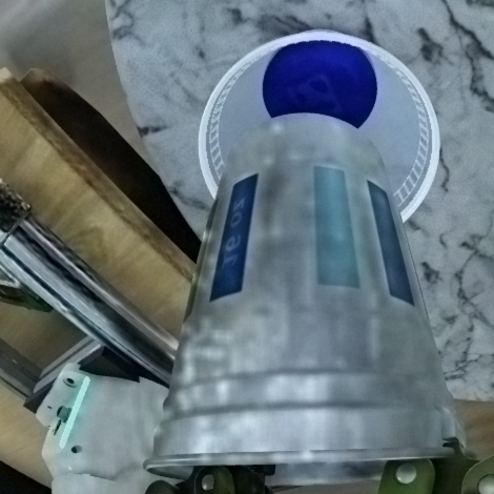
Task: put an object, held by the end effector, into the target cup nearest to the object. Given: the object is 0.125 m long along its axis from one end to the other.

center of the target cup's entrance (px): (318, 156)
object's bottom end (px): (304, 170)
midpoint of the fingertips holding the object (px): (325, 346)
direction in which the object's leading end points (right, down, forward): [-0.05, -0.86, 0.50]
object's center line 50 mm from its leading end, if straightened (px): (300, 234)
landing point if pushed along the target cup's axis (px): (306, 155)

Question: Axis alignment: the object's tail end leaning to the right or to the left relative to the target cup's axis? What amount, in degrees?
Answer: right, 2.6 deg

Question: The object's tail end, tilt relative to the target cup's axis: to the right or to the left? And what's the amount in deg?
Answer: right, 2.6 deg

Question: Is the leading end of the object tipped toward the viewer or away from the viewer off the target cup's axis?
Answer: toward

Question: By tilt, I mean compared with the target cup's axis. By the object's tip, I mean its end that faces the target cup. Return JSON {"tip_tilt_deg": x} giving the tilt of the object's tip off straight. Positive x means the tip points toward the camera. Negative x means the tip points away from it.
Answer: {"tip_tilt_deg": 18.2}
